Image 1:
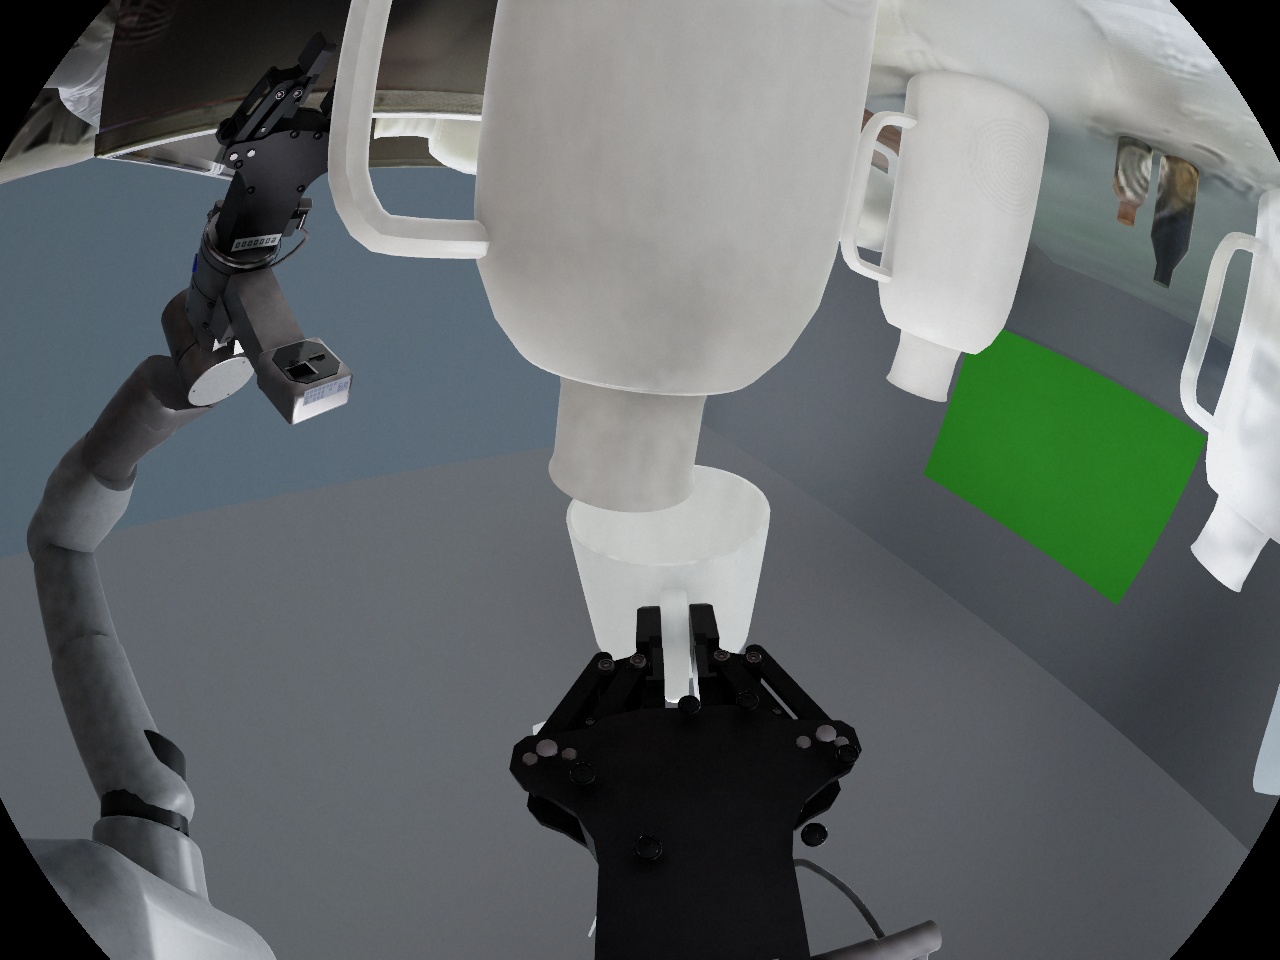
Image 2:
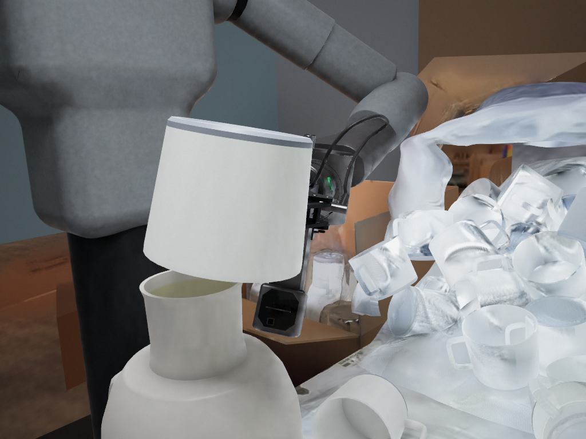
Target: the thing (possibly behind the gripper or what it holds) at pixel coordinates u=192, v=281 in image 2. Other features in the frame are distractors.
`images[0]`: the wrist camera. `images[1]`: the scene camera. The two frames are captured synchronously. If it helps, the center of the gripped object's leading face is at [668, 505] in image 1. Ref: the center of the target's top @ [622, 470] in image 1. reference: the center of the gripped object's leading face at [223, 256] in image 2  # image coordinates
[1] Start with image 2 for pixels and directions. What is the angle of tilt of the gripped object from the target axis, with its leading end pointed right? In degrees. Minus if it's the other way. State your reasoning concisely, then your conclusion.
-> Leading end at [223, 256]
50 mm back along its center line: [235, 171]
If it were straight, that would be at [218, 171]
The difference has a component of 17.5 px right
At about 1.79 px/mm, that's 17.5 / 1.79 = 9.8 mm
Its tail end leans asin(9.8 / 50) = 11° that way, so its leading end points left
Answer: -11

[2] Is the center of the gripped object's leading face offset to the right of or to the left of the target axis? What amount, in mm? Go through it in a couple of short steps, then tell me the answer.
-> Leading end at [223, 256], target at [192, 281]
Gap along the axis ≈ 16.8 mm
Pushed straight on, it lands at [225, 284]
Its miss has a component of 33.0 px right
Scale that way ≈ 1.7 px/mm
Offset = 33.0 / 1.7 = 19.4 mm
Answer: Right, 19.4 mm

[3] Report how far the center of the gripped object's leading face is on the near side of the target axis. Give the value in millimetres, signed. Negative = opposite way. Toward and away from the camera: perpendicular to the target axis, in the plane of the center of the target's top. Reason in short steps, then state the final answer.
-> Image 2: leading end at [223, 256], target at [192, 281]
Image 1: leading end at [668, 505], target at [622, 470]
Let g be the gap along the axis, d the offset away from image 2's camera, and s the offset to the right in image 2
s ≈ 19.4 mm
In image 2 it looks 12.3 mm out along the axis: 0.95 g + 0.31 d - 0.01 s = 12.3
In image 1 it looks 22.2 mm across the axis (right is positive): -0.35 d + 0.94 s = 22.2
Solving: g = 16.8 mm, d = -11.3 mm
Answer: 11.3
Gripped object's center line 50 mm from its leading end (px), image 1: [670, 592]
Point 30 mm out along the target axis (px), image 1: [615, 528]
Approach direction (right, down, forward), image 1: [0.13, -0.86, -0.49]
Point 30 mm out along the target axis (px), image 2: [188, 232]
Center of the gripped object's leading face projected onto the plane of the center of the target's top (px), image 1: [674, 473]

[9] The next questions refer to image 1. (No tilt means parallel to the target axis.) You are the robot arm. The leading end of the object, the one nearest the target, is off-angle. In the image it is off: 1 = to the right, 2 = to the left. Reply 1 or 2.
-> 2

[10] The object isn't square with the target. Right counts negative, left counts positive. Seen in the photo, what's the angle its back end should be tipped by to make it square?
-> 11°
